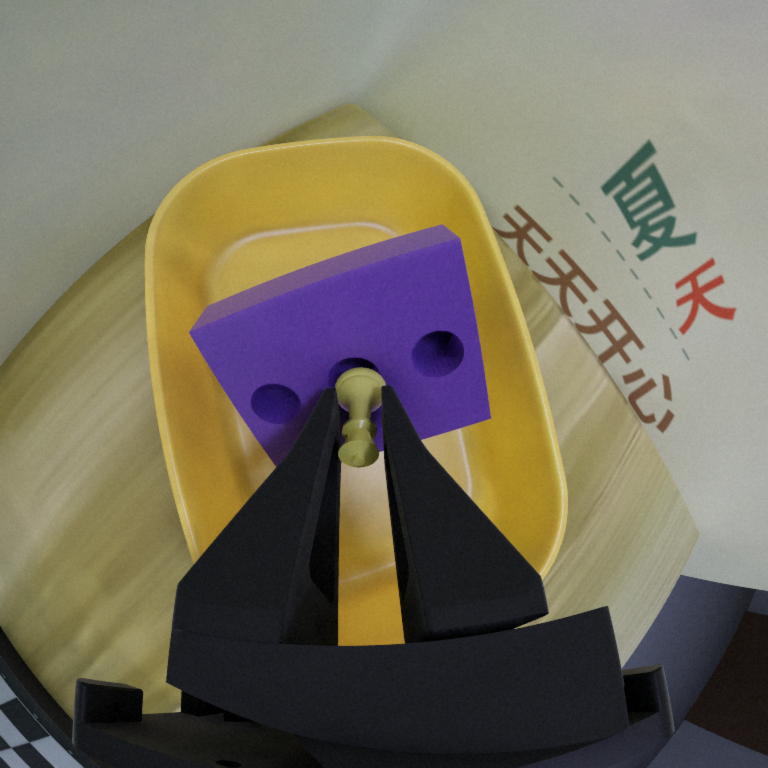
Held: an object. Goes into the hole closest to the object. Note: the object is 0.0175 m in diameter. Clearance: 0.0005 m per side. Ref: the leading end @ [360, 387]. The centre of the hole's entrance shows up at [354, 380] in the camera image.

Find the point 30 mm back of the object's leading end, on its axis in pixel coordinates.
[360, 451]
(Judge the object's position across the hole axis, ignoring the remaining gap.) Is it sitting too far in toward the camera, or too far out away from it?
Too far out away from it
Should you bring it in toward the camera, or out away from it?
In toward the camera
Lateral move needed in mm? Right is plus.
-2.0 mm
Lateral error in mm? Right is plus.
2.0 mm
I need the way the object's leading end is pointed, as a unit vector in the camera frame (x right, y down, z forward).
[-0.05, -0.59, 0.81]
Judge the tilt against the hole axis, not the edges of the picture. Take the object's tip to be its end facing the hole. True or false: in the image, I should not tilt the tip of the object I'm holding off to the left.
False
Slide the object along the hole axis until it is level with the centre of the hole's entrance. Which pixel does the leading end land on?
[360, 384]
